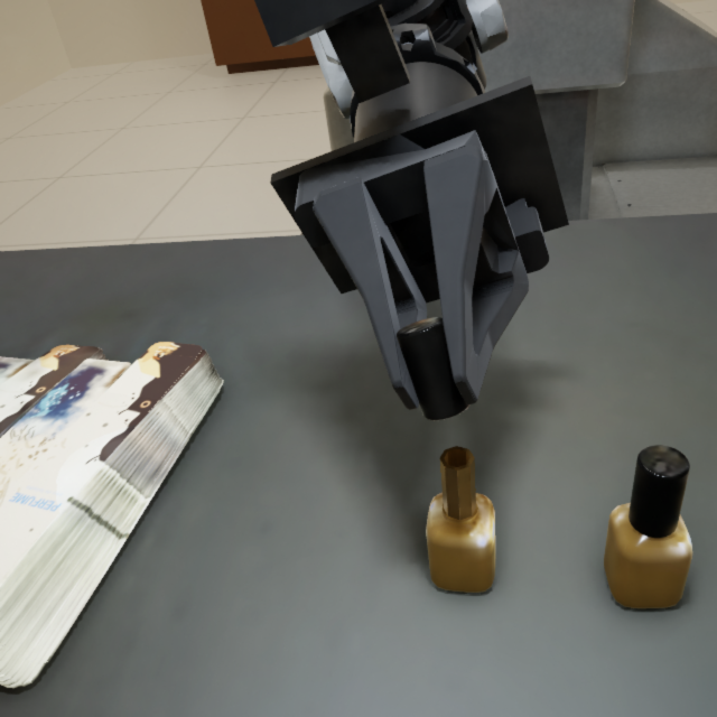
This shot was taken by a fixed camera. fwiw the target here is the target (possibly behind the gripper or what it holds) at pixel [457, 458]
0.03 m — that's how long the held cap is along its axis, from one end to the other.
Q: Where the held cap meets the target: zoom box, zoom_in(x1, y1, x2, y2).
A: zoom_in(290, 290, 540, 540)
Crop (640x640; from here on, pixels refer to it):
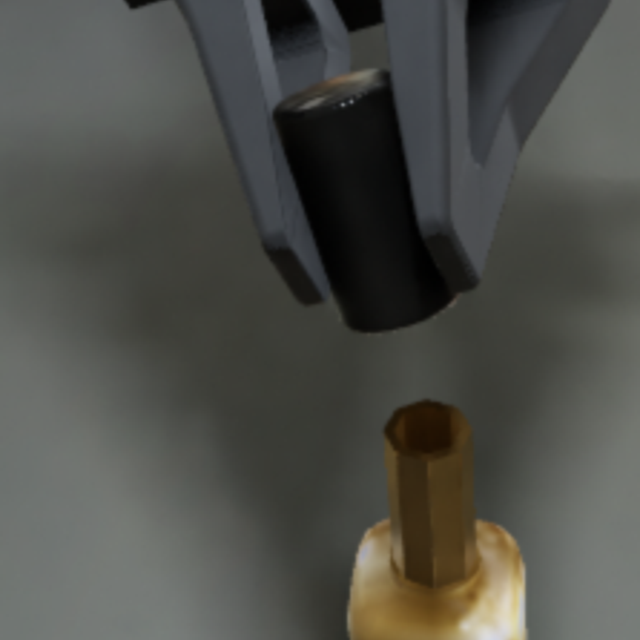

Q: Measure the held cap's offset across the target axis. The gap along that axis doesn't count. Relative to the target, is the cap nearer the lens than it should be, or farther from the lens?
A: Nearer

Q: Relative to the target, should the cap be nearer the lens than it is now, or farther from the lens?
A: Farther

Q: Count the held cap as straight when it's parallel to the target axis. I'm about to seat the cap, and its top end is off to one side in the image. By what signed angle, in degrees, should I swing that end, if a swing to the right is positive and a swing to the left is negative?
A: 14°

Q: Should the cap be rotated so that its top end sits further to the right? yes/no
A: yes

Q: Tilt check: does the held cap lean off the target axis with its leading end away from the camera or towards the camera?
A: Towards

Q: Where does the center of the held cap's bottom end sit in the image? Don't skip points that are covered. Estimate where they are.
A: x=403, y=308

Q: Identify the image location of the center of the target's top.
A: x=427, y=430

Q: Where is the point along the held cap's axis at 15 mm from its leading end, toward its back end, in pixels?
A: x=366, y=199

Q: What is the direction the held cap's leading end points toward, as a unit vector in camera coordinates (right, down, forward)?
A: [0.33, 0.92, 0.23]

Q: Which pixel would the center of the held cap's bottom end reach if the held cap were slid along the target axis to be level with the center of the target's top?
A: x=412, y=451
